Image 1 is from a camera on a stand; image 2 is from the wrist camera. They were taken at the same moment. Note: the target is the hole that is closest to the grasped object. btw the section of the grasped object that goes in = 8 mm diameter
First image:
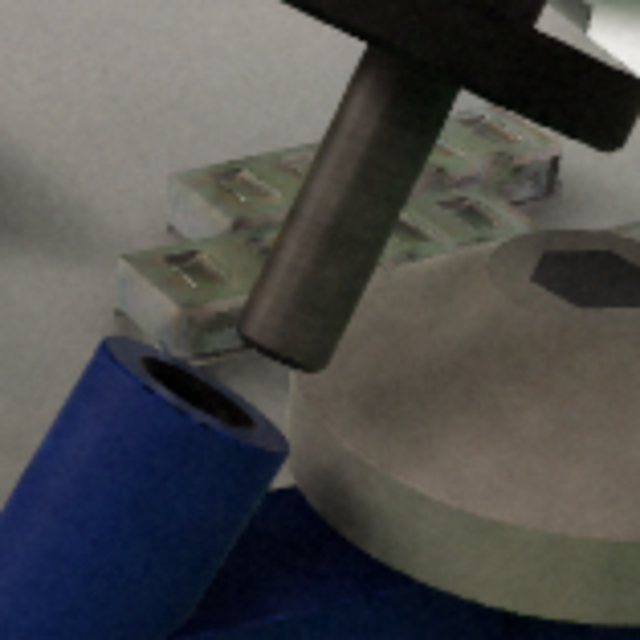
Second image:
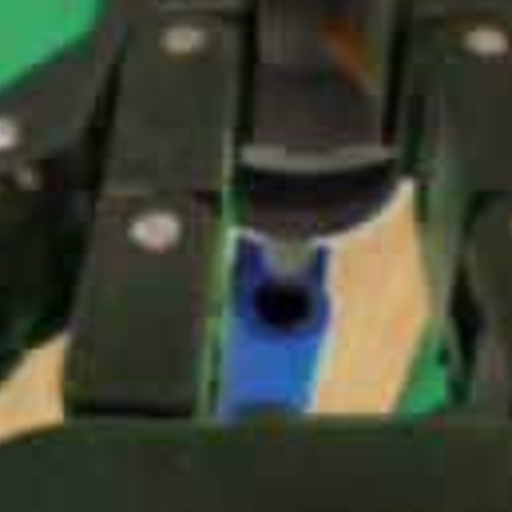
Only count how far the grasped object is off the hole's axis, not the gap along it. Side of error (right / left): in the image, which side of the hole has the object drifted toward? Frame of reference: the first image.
Right
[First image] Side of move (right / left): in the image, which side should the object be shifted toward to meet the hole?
Left
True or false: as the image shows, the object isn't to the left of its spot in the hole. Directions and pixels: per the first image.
True
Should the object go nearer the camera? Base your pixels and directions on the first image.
Yes
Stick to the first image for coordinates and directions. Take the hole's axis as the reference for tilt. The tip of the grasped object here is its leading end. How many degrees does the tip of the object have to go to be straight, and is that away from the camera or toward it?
3°, away from the camera
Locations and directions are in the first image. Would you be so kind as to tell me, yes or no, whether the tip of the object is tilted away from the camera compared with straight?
No
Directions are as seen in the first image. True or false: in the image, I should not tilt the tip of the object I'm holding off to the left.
False
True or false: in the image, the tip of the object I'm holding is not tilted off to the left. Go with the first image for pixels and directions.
True
